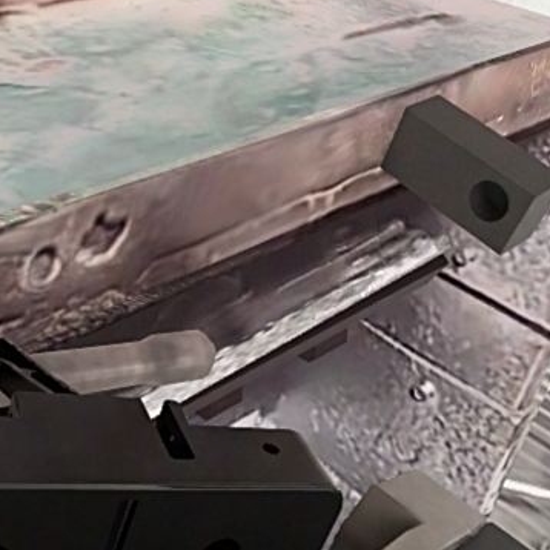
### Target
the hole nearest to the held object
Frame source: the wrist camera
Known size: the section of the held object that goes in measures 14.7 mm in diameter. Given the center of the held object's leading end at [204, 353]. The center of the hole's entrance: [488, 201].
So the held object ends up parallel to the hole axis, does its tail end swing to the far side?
Yes

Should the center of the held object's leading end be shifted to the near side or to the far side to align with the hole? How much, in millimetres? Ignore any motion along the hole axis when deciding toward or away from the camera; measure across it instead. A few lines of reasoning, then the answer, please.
Leading end at [204, 353], hole at [488, 201]
Gap along the axis ≈ 155.9 mm
Pushed straight in, it lands at [488, 200]
Its miss has a component of 0.5 px to the near side
Scale that way ≈ 2.19 px/mm
Offset = 0.5 / 2.19 = 0.2 mm
Answer: 0.2 mm to the far side
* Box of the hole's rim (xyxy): [468, 179, 509, 222]
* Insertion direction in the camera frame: [0.75, -0.38, 0.54]
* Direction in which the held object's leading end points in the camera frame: [0.76, -0.08, 0.65]
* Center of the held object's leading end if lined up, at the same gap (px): [204, 354]
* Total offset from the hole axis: 0.3 mm
